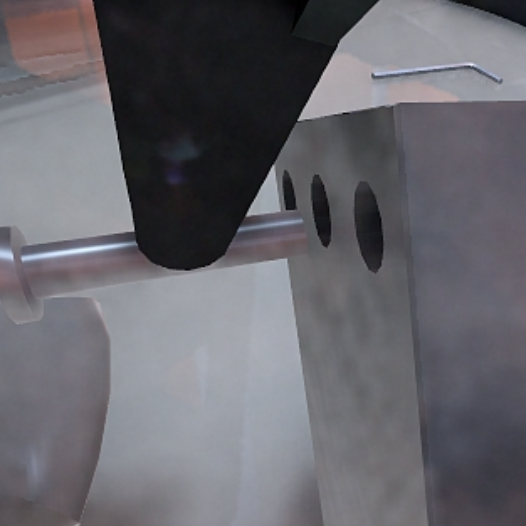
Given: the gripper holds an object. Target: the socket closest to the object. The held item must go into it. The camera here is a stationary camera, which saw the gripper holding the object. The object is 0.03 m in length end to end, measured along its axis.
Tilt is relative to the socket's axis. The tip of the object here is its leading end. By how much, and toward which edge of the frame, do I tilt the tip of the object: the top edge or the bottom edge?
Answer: 2° toward the bottom edge
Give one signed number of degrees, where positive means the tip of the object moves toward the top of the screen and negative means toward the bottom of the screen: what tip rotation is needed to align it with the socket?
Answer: -2
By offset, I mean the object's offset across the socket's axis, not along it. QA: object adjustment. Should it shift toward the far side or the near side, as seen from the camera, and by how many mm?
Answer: Far side, 7 mm
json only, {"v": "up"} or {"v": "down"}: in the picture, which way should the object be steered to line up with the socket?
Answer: {"v": "up"}
